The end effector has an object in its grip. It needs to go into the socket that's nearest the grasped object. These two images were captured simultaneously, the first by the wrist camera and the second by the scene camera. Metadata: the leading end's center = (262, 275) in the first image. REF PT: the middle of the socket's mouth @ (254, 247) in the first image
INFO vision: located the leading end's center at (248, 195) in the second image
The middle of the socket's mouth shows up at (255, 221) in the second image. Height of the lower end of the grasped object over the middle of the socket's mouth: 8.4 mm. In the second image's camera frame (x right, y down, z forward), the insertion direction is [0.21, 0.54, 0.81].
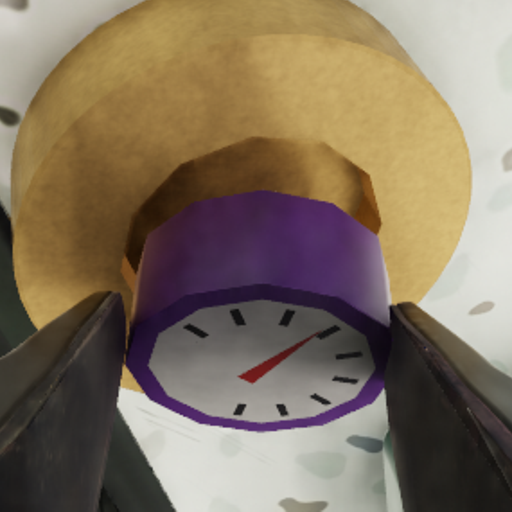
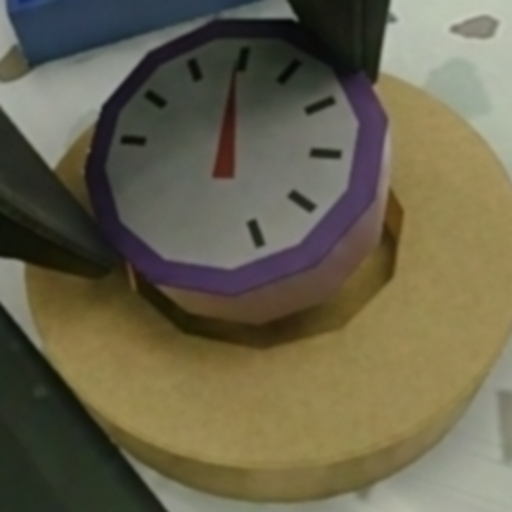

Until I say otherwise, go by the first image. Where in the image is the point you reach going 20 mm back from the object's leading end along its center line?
(261, 367)
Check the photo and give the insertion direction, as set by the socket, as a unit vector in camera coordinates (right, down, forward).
[-0.23, -0.60, 0.76]
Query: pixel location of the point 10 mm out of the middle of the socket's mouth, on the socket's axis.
(267, 281)
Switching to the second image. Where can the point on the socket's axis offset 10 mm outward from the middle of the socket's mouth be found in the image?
(252, 189)
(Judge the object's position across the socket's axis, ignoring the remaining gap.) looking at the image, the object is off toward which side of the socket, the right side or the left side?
the left side
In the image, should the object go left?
No
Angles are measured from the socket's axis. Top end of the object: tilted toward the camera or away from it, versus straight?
Toward
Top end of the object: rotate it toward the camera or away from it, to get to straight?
Away
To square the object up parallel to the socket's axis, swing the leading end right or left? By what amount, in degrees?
Left, 9.0°
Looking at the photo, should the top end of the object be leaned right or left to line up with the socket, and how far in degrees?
Right, 9.0°
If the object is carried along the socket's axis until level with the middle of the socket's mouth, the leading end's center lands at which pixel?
(251, 221)
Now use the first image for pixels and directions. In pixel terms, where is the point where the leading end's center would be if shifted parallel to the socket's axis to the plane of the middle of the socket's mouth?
(251, 246)
